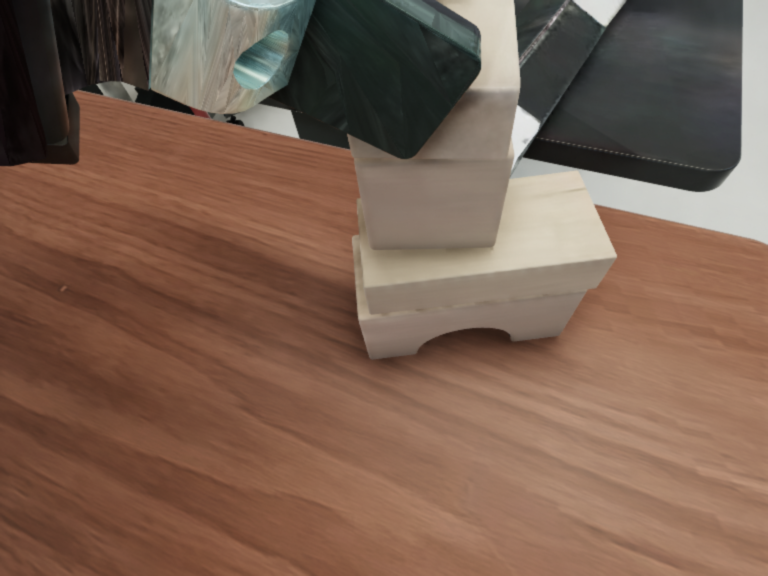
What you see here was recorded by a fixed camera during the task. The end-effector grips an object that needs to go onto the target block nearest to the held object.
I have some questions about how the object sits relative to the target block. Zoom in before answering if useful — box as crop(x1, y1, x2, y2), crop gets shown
crop(270, 0, 620, 350)
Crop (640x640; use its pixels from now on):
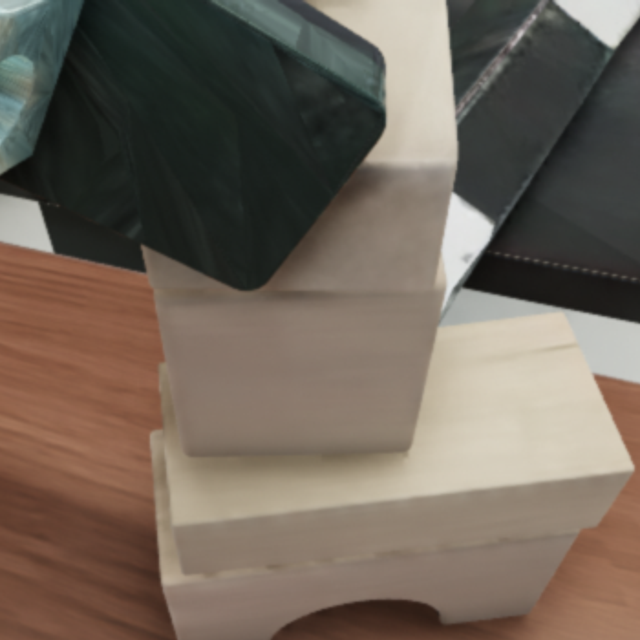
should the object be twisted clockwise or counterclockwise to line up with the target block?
counterclockwise
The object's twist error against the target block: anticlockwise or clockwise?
The twist error is clockwise.
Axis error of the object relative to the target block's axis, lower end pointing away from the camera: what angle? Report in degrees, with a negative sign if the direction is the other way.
0
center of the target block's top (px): [295, 198]
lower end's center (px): [296, 199]
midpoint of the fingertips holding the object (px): [323, 82]
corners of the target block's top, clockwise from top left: [168, 129], [421, 113], [452, 283], [150, 296]
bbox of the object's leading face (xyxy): [149, 118, 436, 295]
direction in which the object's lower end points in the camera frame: [0.09, 0.51, 0.85]
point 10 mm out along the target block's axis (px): [296, 112]
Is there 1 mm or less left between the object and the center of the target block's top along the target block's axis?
yes
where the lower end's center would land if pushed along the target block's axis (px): [296, 201]
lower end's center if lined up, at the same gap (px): [295, 197]
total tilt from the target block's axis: 0 deg
